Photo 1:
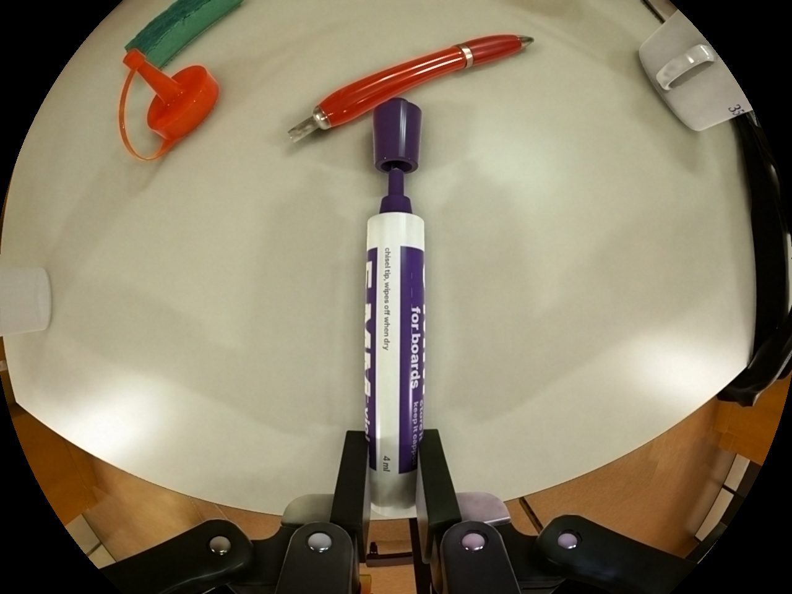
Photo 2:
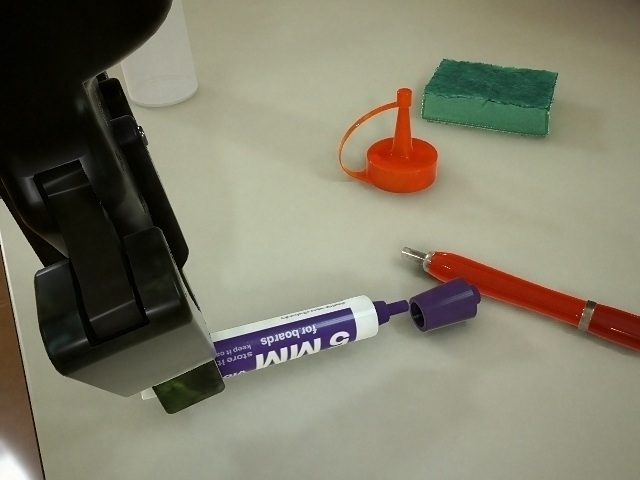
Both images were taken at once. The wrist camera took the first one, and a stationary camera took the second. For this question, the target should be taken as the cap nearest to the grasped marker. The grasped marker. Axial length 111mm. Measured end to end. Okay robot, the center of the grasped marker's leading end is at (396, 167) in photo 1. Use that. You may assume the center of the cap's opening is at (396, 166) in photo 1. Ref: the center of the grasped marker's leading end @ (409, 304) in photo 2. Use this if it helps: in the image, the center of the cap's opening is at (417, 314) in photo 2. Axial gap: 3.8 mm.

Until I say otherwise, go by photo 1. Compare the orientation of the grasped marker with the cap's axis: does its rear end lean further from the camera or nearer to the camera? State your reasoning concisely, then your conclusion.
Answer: If it were straight, the grasped marker would be seen about 66° from end-on
It's seen about 59° from end-on
Its rear end leans 66 - 59 = 7° nearer to the camera, so its leading end points further from the camera
=> Nearer
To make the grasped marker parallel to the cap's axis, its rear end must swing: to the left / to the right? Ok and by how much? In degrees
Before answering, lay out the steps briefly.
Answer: Leading end at (396, 167)
50 mm back along its center line: (395, 325)
If it were straight, that would be at (393, 323)
The difference has a component of 1.5 px to the right
At about 3.36 px/mm, that's 1.5 / 3.36 = 0.4 mm
Its rear end leans asin(0.4 / 50) = 0° that way
=> 0°
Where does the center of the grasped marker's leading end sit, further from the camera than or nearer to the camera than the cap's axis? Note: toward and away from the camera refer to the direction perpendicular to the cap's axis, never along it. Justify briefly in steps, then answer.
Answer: Photo 1: leading end at (396, 167), cap at (396, 166)
Photo 2: leading end at (409, 304), cap at (417, 314)
Let g be the gap along the axis, d the offset away from photo 1's camera, and s the offset to the right in photo 1
s ≈ -0.1 mm
In photo 1 it looks 0.3 mm out along the axis: 0.91 g + 0.41 d = 0.3
In photo 2 it looks -5.1 mm across the axis (down is positive): 0.65 d + 0.76 s = -5.1
Solving: g = 3.8 mm, d = -7.7 mm
=> Nearer
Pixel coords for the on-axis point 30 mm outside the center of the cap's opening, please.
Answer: (394, 249)
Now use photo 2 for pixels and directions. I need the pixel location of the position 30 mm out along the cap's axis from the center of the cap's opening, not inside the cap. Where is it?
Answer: (353, 337)
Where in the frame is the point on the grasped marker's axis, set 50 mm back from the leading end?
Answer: (297, 334)
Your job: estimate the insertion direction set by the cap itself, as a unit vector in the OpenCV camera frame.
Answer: [0.92, -0.28, 0.27]
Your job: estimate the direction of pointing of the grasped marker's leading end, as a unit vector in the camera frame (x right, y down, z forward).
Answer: [0.92, -0.20, 0.34]
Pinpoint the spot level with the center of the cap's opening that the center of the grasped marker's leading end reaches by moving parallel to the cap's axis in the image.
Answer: (417, 301)
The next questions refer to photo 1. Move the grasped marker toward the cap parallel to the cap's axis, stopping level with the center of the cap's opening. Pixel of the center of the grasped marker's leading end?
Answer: (396, 157)
